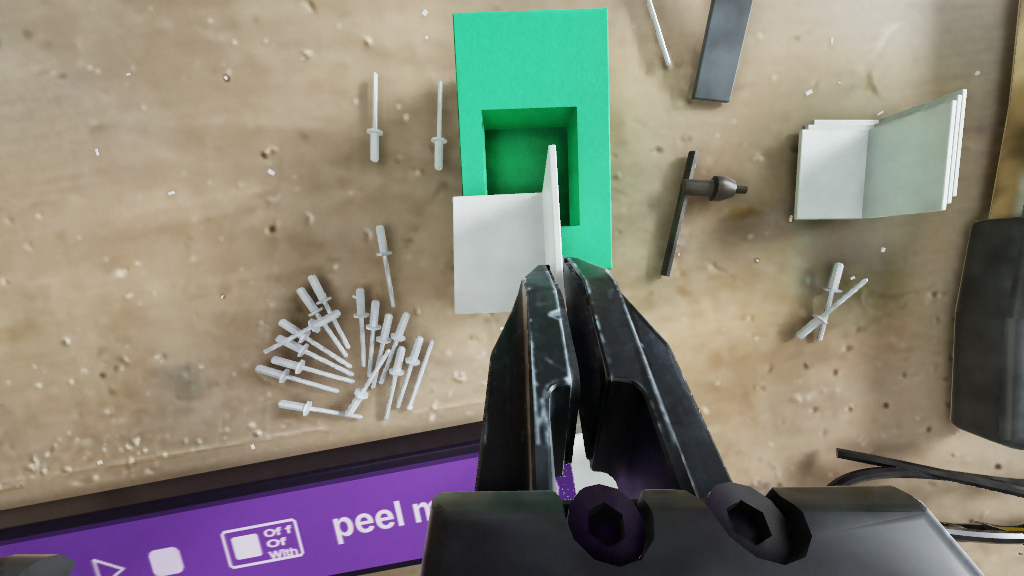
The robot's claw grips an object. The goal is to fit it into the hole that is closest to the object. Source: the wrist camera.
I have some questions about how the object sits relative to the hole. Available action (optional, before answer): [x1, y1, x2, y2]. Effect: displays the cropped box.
[280, 0, 700, 420]
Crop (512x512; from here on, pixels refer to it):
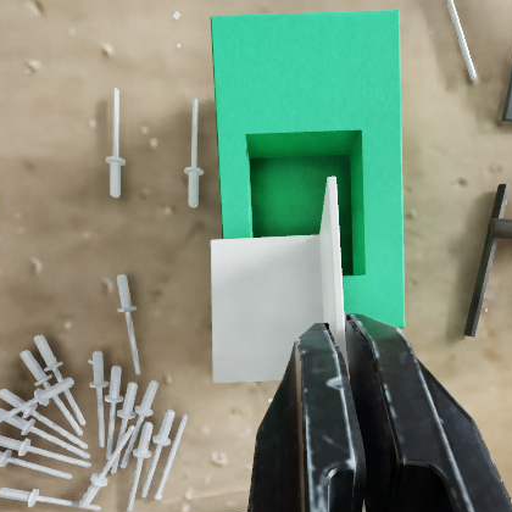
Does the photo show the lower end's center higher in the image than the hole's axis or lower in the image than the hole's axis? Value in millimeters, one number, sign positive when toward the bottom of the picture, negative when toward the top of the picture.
31
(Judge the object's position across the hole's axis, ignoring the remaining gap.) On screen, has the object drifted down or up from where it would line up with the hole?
Down
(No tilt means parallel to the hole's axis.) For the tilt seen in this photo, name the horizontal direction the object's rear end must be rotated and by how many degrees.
Right, 3°
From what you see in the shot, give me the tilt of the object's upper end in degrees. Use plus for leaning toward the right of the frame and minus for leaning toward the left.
-3°
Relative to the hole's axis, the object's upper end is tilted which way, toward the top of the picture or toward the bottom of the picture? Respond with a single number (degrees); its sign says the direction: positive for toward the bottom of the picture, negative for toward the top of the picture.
-13
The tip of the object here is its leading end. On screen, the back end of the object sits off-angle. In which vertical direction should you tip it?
Down
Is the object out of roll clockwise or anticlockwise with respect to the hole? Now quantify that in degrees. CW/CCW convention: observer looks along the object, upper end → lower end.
0 deg
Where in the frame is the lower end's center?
x=271, y=308
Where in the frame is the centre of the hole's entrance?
x=306, y=205
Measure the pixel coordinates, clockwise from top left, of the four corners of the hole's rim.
x=244, y=133, x=362, y=129, x=365, y=275, x=252, y=279
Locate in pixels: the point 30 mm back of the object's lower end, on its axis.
x=263, y=277
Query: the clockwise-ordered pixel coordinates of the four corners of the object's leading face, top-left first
x=211, y=242, x=325, y=236, x=333, y=378, x=213, y=383
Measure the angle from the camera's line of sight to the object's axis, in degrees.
14 deg
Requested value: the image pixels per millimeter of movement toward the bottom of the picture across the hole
3.4
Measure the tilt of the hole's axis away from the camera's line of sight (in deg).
14 deg
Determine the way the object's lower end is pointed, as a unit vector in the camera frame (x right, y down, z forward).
[0.03, 0.13, 0.99]
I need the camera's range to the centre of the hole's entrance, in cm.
13.9 cm
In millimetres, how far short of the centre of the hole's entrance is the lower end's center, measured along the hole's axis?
Can't tell exactly when looking along the axis: probably 0 to 10 mm. A look from the side would help.
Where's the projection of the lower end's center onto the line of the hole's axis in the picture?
x=308, y=199
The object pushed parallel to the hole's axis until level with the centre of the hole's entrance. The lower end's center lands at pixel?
x=271, y=308
